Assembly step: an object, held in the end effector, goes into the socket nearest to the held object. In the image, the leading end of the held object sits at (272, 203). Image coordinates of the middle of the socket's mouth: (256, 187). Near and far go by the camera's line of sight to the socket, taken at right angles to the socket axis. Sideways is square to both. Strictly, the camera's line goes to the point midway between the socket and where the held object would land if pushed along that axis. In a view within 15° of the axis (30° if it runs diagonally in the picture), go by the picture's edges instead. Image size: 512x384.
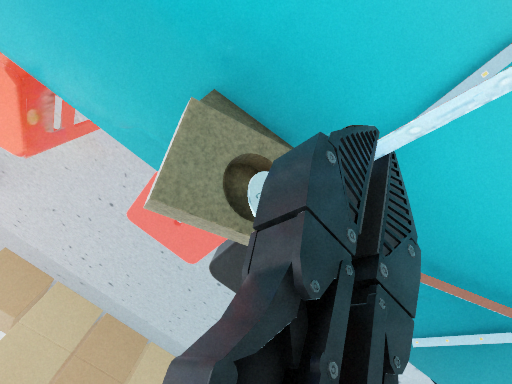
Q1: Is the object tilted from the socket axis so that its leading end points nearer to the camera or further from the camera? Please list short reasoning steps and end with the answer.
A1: Leading end at (272, 203)
50 mm back along its center line: (342, 170)
If it were straight, that would be at (326, 178)
The difference has a component of 21.8 px further from the camera
At about 1.42 px/mm, that's 21.8 / 1.42 = 15.4 mm
Its rear end leans asin(15.4 / 50) = 18° that way, so its leading end points nearer to the camera
So: nearer
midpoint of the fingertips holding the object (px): (360, 153)
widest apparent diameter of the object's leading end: 68 px
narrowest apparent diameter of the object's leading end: 42 px
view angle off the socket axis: 33°
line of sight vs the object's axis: 52°
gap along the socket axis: 9.2 mm
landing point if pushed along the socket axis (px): (265, 207)
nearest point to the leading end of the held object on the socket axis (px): (263, 182)
